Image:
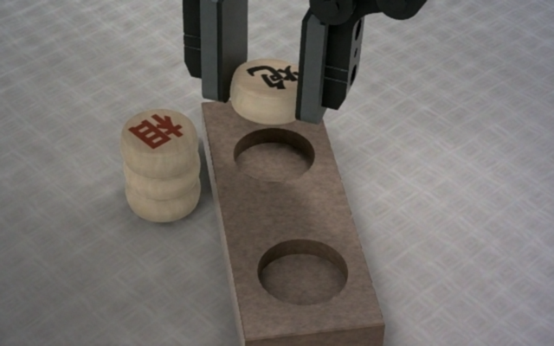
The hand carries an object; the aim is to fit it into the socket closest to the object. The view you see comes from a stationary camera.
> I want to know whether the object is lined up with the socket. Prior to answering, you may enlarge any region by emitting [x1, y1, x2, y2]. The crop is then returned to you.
[150, 50, 360, 260]
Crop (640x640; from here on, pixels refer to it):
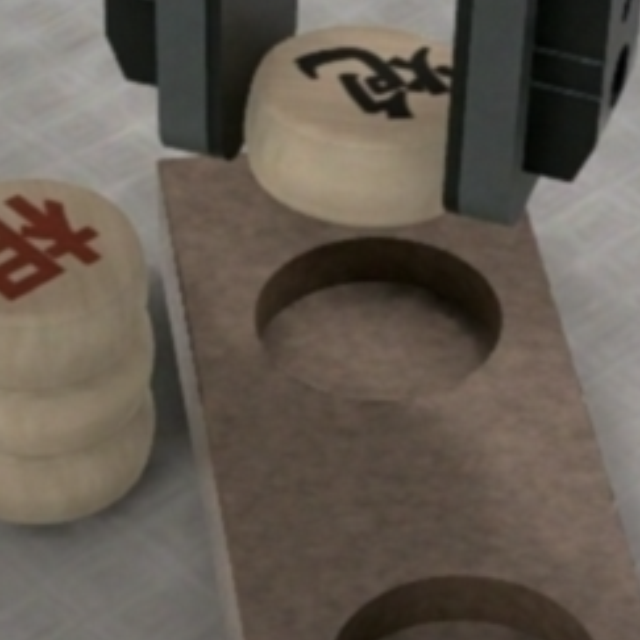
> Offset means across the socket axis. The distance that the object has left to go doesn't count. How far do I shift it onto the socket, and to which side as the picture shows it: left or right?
2 mm to the right
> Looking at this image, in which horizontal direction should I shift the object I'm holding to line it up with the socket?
To the right.
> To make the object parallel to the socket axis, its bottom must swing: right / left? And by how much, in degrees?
3° right
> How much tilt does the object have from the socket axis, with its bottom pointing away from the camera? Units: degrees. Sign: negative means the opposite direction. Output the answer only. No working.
-7
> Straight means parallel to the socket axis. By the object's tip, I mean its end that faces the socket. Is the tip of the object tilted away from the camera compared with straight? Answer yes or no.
no
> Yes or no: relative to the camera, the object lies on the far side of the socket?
No
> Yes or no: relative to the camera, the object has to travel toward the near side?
No
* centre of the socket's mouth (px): (378, 316)
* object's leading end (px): (363, 170)
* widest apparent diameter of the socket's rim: 249 px
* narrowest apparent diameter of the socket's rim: 162 px
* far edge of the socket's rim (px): (379, 237)
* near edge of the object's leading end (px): (363, 233)
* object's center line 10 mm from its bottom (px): (370, 84)
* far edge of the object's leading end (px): (364, 111)
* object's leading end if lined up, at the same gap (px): (382, 109)
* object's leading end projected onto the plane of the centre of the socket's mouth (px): (360, 379)
